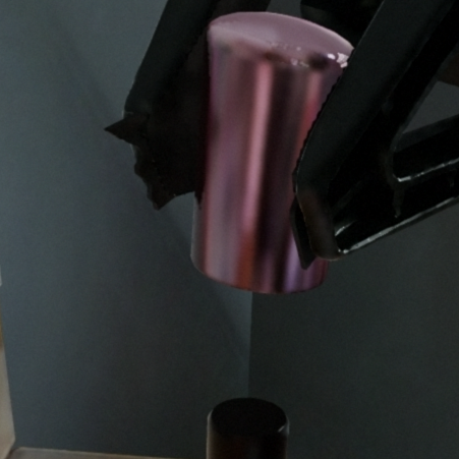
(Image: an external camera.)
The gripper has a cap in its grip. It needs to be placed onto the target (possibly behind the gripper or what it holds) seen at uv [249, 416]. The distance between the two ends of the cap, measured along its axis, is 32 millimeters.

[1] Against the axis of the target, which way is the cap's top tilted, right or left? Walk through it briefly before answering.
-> Bottom at (260, 265)
30 mm back along its center line: (284, 37)
If it were straight, that would be at (271, 34)
The difference has a component of 12.8 px right
At about 8.31 px/mm, that's 12.8 / 8.31 = 1.5 mm
Its top leans asin(1.5 / 30) = 3° that way, so its bottom points left
Answer: right

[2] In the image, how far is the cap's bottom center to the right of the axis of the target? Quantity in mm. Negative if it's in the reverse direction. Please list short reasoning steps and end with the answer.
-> Bottom at (260, 265), target at (249, 416)
Gap along the axis ≈ 25.2 mm
Pushed straight on, it lands at (252, 418)
Its miss has a component of 3.8 px right
Scale that way ≈ 6.52 px/mm
Offset = 3.8 / 6.52 = 0.6 mm
Answer: 0.6

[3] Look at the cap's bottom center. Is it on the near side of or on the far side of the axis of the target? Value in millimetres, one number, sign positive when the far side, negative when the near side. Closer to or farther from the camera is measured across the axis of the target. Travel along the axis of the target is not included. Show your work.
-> Bottom at (260, 265), target at (249, 416)
Gap along the axis ≈ 25.2 mm
Pushed straight on, it lands at (252, 418)
Its miss has a component of 2.0 px to the near side
Scale that way ≈ 3.32 px/mm
Offset = 2.0 / 3.32 = 0.6 mm
Answer: -0.6

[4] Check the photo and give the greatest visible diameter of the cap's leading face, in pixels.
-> 138

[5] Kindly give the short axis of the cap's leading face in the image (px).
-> 52

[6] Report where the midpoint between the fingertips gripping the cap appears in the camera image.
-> (225, 189)

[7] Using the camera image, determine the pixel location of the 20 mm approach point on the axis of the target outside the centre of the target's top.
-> (254, 297)

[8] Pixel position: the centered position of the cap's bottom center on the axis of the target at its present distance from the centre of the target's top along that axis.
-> (256, 263)
